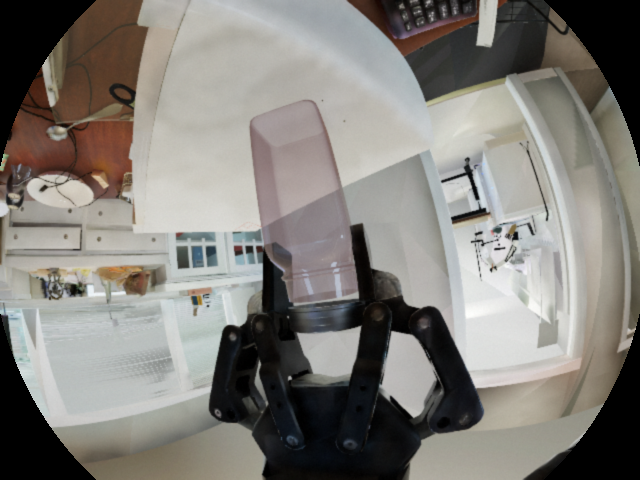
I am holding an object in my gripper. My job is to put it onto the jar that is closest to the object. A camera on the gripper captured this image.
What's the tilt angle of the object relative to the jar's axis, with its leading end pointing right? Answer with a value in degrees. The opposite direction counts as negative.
2.5
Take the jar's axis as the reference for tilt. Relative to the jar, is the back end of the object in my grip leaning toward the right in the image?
No
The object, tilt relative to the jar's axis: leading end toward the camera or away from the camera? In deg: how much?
Away, 5.3°
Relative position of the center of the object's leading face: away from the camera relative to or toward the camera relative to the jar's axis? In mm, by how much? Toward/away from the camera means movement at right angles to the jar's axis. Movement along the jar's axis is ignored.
Unclear from this view: somewhere between 1 mm toward and 19 mm away. I'd look again from closer, or from another side.
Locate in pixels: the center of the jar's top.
(324, 295)
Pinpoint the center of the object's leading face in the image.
(326, 303)
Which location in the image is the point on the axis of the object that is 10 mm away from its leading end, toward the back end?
(328, 322)
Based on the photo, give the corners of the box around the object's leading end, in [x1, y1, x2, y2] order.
[285, 298, 367, 308]
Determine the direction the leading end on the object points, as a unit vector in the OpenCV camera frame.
[-0.12, -0.97, 0.22]
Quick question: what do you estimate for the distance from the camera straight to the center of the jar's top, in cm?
11.9 cm
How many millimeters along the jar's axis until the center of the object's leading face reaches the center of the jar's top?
5 mm
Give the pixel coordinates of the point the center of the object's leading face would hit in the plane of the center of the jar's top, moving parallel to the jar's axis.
(324, 295)
